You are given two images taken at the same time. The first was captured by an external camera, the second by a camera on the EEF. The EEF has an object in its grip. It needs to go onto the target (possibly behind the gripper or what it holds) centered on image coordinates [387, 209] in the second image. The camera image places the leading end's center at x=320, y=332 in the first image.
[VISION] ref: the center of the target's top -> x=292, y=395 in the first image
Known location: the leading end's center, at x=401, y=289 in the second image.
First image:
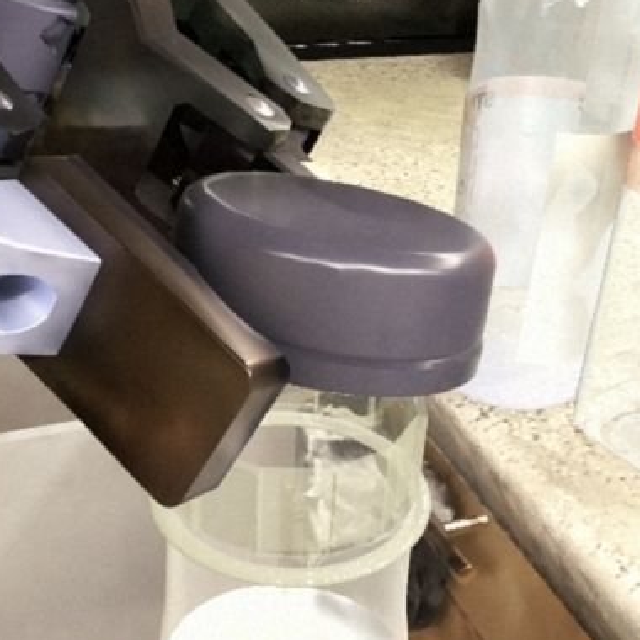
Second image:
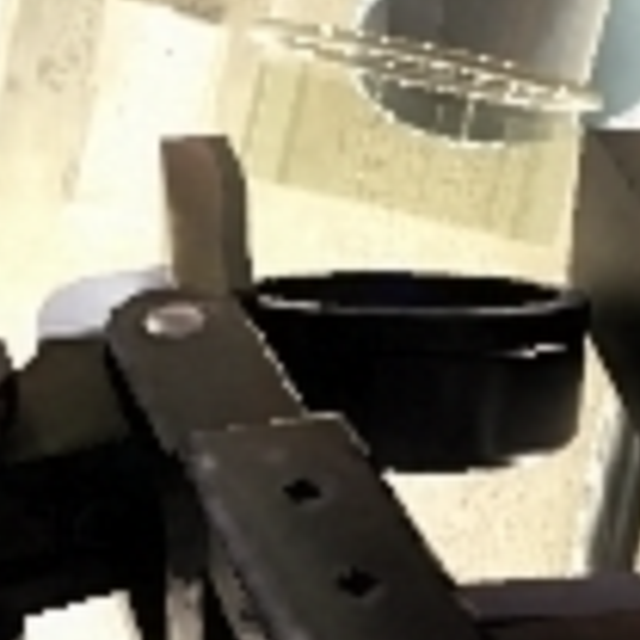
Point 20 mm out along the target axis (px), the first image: x=298, y=253
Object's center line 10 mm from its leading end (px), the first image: x=334, y=256
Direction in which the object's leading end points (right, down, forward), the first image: [-0.19, 0.90, 0.39]
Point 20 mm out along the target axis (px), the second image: x=345, y=392
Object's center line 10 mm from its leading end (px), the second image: x=400, y=382
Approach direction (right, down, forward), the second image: [0.23, -0.97, 0.01]
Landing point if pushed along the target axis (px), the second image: x=418, y=216
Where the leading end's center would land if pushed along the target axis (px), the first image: x=317, y=386

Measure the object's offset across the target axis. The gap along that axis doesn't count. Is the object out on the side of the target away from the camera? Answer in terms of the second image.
Yes

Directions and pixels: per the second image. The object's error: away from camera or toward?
Away from the camera.

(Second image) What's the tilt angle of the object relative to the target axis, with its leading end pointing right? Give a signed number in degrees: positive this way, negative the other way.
-12

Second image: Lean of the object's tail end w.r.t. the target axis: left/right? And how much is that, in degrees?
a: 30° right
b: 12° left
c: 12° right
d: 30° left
c

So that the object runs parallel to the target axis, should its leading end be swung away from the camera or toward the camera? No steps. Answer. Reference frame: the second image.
Away
